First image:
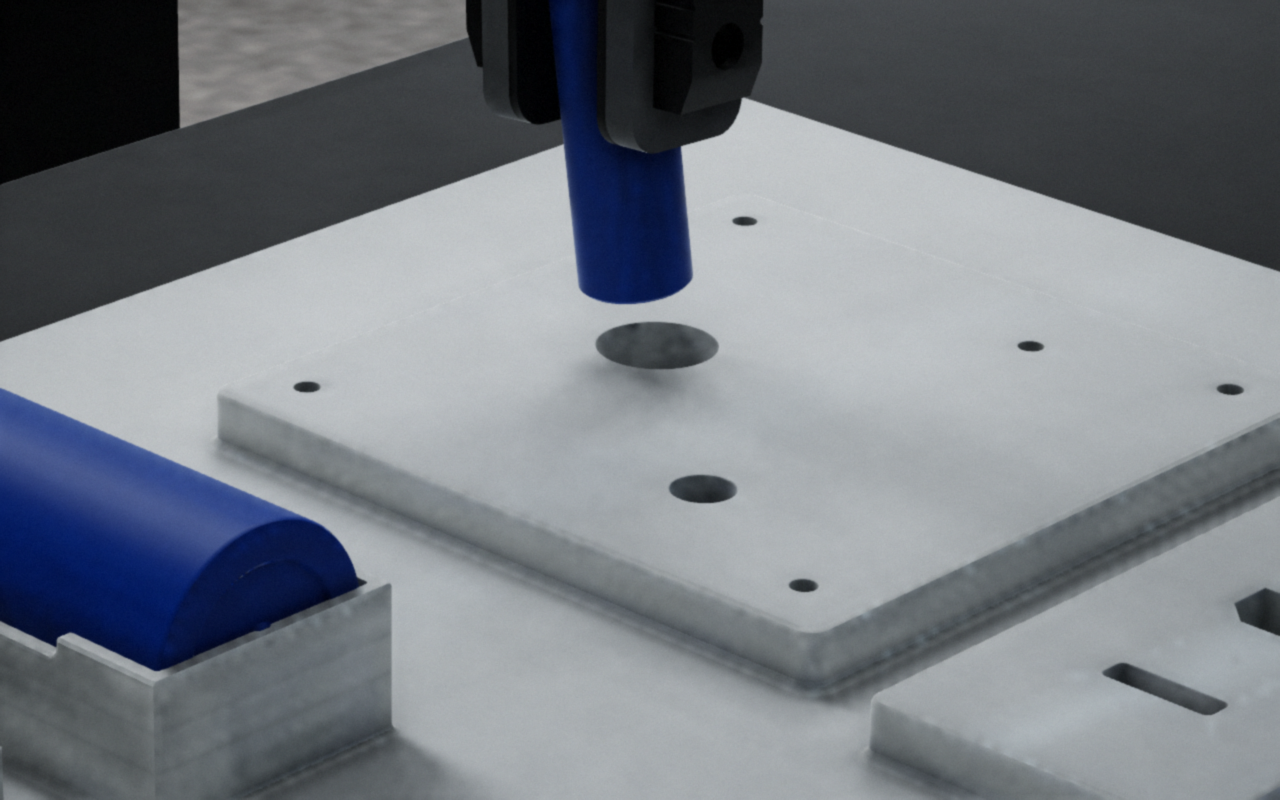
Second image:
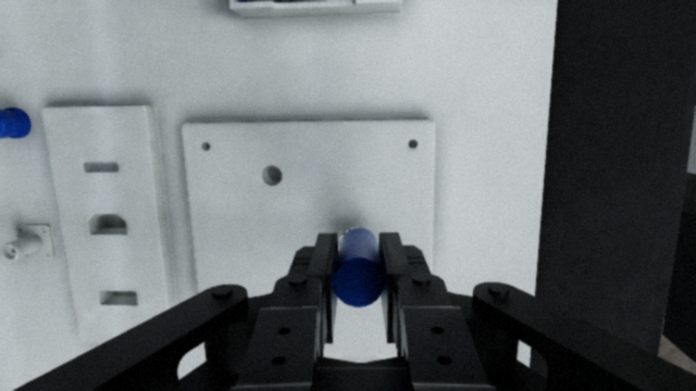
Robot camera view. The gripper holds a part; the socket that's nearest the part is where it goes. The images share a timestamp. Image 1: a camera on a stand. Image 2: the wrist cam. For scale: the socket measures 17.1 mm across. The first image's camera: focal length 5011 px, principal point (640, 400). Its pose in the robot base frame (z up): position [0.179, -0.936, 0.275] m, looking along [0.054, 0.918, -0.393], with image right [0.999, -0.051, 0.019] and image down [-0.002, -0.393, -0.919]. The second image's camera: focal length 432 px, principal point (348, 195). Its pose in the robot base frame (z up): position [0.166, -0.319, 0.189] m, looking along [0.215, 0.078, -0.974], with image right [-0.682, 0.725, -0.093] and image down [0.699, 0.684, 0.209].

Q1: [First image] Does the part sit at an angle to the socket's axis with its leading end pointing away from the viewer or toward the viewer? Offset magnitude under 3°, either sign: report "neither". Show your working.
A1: If it were straight, the part would be seen about 68° from end-on
It's seen about 67° from end-on
Its back end leans 68 - 67 = 1° toward the viewer, so its leading end points away from the viewer
So: neither

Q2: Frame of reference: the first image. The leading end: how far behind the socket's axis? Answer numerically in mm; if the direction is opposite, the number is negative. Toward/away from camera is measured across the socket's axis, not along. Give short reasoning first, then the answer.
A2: The first image: leading end at (636, 282), socket at (657, 344)
The second image: leading end at (359, 246), socket at (358, 246)
Let g be the gap along the axis, d the offset away from the first image's camera, and s the offset to the right in the first image
s ≈ -3.2 mm
In the first image it looks 8.7 mm out along the axis: 0.92 g + 0.38 d = 8.7
In the second image it looks 0.4 mm across the axis (right is positive): 0.82 d - 0.58 s = 0.4
Solving: g = 10.2 mm, d = -1.8 mm
So: -1.8

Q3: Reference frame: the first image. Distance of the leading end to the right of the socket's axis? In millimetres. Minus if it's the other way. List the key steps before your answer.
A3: Leading end at (636, 282), socket at (657, 344)
Gap along the axis ≈ 10.1 mm
Pushed straight in, it lands at (634, 349)
Its miss has a component of 22.5 px to the left
Scale that way ≈ 7.1 px/mm
Offset = 22.5 / 7.1 = 3.2 mm
So: -3.2

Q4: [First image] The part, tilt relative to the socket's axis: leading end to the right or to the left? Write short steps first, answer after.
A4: Leading end at (636, 282)
20 mm back along its center line: (622, 149)
If it were straight, that would be at (638, 148)
The difference has a component of 15.9 px to the left
At about 7.23 px/mm, that's 15.9 / 7.23 = 2.2 mm
Its back end leans asin(2.2 / 20) = 6° that way, so its leading end points to the right
So: right
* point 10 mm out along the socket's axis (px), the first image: (658, 278)
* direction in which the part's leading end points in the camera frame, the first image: [0.09, 0.91, 0.42]
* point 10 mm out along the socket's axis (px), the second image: (356, 253)
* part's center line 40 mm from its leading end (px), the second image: (358, 274)
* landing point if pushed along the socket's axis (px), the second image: (360, 238)

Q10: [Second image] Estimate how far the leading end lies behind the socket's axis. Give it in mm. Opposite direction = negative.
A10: -3.6
